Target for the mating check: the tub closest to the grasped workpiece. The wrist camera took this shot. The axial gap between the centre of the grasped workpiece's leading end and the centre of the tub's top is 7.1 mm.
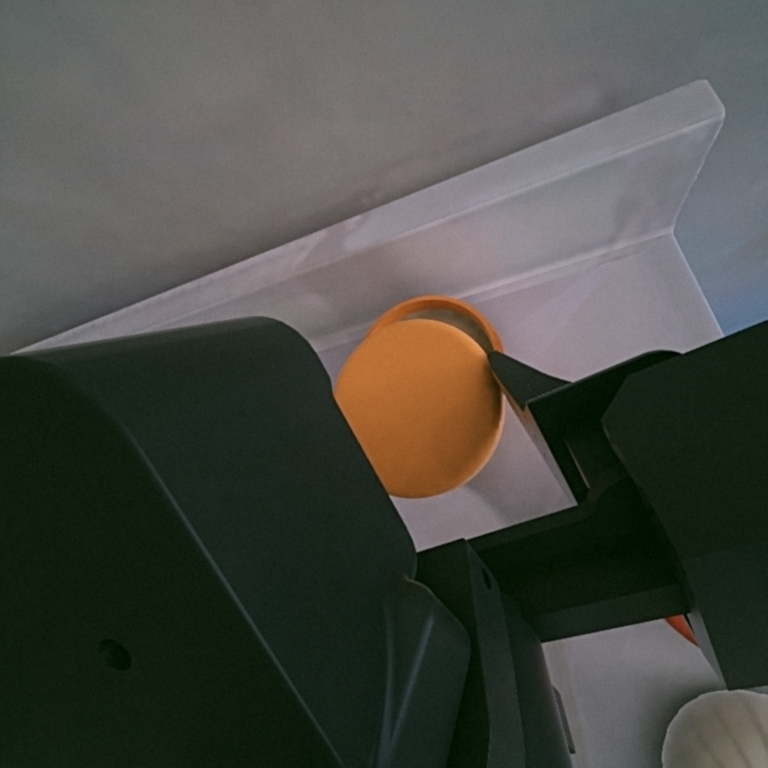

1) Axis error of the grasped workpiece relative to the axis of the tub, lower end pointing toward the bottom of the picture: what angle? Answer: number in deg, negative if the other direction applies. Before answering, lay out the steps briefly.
Lower end at (416, 408)
10 mm back along its center line: (407, 405)
If it were straight, that would be at (410, 403)
The difference has a component of 1.8 px toward the bottom of the picture
At about 2.4 px/mm, that's 1.8 / 2.4 = 0.8 mm
Its top leans asin(0.8 / 10) = 5° that way, so its lower end points toward the top of the picture
=> -5

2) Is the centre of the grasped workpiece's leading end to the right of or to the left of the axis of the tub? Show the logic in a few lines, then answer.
Lower end at (416, 408), tub at (423, 361)
Gap along the axis ≈ 7.1 mm
Pushed straight on, it lands at (420, 411)
Its miss has a component of 4.5 px left
Scale that way ≈ 2.17 px/mm
Offset = 4.5 / 2.17 = 2.1 mm
=> left

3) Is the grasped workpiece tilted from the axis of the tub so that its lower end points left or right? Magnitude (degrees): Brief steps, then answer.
Lower end at (416, 408)
10 mm back along its center line: (407, 405)
If it were straight, that would be at (410, 403)
The difference has a component of 2.6 px left
At about 2.39 px/mm, that's 2.6 / 2.39 = 1.1 mm
Its top leans asin(1.1 / 10) = 6° that way, so its lower end points right
=> right, 6°

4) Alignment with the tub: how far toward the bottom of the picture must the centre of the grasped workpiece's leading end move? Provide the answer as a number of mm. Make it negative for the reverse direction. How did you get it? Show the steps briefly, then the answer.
Lower end at (416, 408), tub at (423, 361)
Gap along the axis ≈ 7.1 mm
Pushed straight on, it lands at (420, 411)
Its miss has a component of 49.7 px toward the bottom of the picture
Scale that way ≈ 2.12 px/mm
Offset = 49.7 / 2.12 = 23.4 mm
=> -23.4
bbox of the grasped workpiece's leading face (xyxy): [343, 326, 504, 496]
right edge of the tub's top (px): (500, 353)
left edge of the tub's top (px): (355, 369)
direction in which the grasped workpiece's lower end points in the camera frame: [0.43, 0.19, 0.88]
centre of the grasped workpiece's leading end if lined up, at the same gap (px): (420, 356)
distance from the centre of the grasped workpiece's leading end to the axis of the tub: 23.5 mm
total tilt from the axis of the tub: 8°
